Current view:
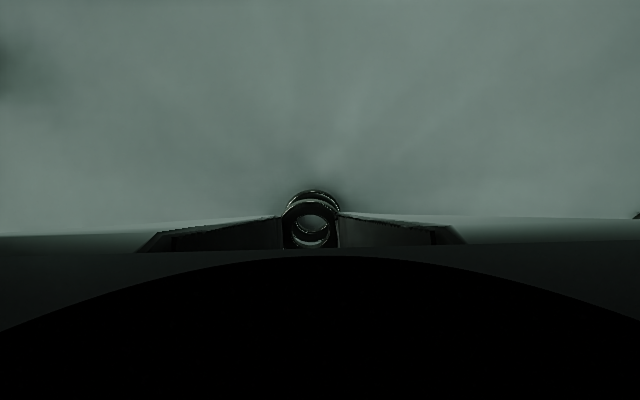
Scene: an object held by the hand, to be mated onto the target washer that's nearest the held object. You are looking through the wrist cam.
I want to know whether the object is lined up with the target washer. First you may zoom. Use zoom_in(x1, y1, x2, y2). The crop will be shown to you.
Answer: zoom_in(230, 130, 370, 270)
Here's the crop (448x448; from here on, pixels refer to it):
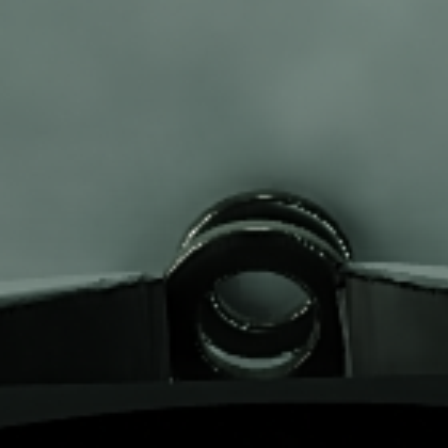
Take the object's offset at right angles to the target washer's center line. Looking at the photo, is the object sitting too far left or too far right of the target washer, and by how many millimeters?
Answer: Too far left, 1 mm
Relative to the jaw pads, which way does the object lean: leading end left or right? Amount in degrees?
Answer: Unclear from this view: probably between 15 degrees left and 20 degrees right. A closer look or another angle would help.
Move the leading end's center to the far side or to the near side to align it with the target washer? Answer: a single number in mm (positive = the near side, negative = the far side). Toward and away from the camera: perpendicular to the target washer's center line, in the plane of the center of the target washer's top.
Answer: -4
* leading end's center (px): (257, 316)
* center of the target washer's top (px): (265, 281)
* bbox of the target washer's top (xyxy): [172, 197, 356, 361]
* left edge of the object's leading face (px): (152, 330)
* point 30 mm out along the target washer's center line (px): (291, 446)
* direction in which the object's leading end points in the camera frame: [-0.04, -0.38, 0.92]
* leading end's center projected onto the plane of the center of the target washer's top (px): (248, 252)
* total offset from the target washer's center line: 4 mm
